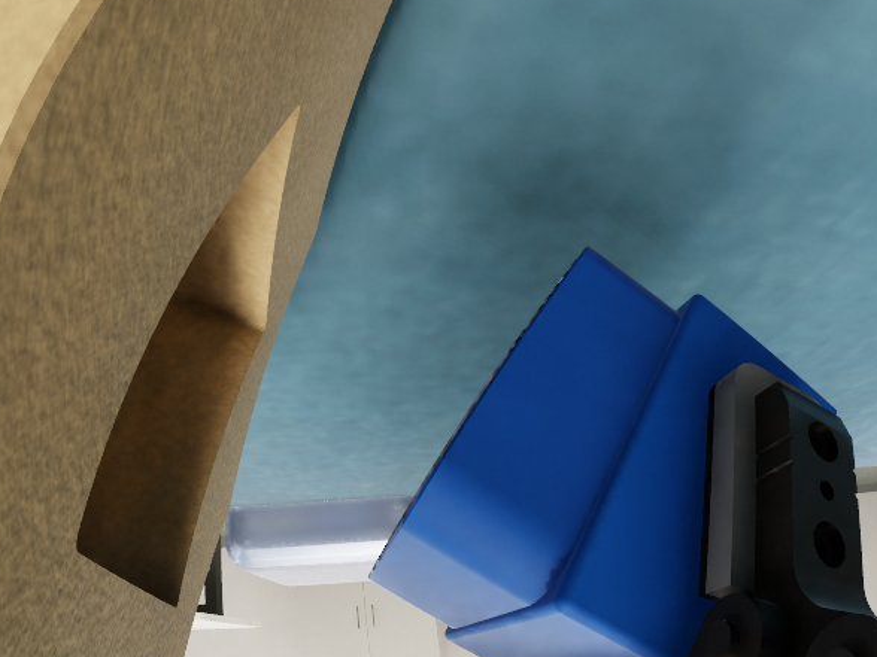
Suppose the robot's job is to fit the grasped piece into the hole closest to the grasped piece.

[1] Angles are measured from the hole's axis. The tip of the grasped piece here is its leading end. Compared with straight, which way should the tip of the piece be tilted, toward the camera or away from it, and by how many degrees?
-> Toward the camera, 11°
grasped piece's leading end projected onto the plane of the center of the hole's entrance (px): (227, 341)
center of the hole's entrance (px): (203, 389)
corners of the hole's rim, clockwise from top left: (301, 101), (265, 326), (176, 608), (73, 549)
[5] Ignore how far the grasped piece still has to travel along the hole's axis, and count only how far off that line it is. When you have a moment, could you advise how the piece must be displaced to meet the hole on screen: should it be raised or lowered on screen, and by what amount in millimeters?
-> Lowered, 8.5 mm
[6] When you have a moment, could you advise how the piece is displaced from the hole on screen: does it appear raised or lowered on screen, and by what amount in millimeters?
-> Raised, 8.5 mm
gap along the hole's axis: 45.5 mm
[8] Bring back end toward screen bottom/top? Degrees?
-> Toward screen top, 15°
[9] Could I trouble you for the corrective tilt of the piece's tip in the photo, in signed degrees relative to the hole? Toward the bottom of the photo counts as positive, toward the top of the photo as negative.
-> +15°
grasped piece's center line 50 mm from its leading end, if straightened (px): (679, 492)
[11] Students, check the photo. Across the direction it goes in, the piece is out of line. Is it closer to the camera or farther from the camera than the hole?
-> Farther
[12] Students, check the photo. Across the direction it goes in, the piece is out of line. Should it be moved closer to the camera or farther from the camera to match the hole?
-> Closer
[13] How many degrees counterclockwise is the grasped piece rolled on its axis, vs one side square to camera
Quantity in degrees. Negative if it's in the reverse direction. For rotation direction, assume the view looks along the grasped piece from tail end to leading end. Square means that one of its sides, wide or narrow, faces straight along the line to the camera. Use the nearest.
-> -28
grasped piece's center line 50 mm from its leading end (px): (675, 557)
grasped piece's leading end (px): (462, 420)
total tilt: 19°
